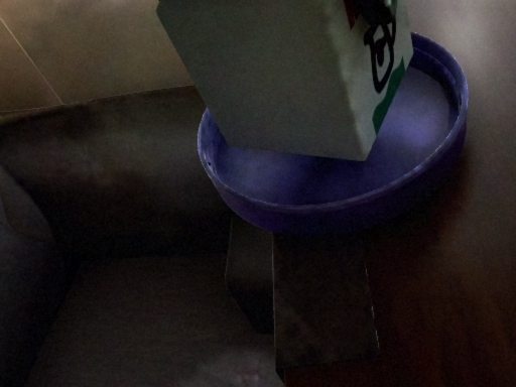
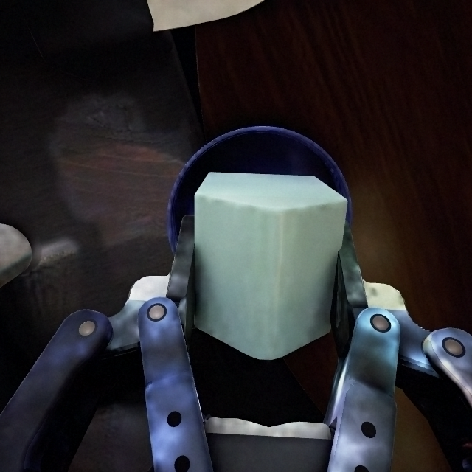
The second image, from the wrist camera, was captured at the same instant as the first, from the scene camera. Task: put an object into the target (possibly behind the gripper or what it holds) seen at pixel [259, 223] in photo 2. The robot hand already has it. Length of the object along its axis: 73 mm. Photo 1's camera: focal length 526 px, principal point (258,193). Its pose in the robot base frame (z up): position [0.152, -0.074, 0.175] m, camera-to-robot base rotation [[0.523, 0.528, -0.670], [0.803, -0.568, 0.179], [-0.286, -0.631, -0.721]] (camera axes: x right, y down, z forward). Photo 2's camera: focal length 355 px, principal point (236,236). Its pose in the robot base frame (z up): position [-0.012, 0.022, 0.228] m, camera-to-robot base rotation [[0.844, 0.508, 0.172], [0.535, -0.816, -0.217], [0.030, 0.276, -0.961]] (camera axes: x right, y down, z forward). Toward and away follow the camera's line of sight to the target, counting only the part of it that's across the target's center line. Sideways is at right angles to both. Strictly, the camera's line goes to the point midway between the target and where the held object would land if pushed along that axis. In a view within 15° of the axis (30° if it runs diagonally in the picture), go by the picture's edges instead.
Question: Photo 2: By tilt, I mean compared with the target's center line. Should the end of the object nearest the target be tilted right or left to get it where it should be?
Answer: left
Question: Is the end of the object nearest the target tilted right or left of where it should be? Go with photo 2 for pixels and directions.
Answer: right
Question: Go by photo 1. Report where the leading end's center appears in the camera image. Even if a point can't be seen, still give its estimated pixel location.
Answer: (320,101)
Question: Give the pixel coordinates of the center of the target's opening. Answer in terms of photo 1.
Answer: (323,105)
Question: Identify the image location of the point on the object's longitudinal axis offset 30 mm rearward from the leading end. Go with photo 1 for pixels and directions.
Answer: (295,27)
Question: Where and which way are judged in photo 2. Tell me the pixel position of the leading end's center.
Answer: (258,224)
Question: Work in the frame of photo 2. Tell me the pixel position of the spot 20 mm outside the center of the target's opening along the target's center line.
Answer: (263,234)
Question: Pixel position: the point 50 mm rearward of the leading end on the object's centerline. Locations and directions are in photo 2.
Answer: (264,262)
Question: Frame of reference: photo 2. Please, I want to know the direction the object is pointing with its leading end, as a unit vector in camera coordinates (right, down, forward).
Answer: [0.02, -0.30, 0.95]
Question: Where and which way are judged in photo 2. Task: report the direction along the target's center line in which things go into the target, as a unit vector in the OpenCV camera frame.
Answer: [-0.03, -0.28, 0.96]
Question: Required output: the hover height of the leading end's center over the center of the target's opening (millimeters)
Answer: 2.1 mm
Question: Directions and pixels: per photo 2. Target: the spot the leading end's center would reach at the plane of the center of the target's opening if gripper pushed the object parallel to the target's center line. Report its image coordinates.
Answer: (258,223)
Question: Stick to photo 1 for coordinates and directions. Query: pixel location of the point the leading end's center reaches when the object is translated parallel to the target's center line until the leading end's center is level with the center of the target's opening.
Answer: (321,105)
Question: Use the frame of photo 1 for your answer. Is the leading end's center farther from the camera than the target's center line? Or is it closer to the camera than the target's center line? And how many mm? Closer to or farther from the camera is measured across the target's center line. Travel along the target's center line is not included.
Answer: Farther, 0.1 mm
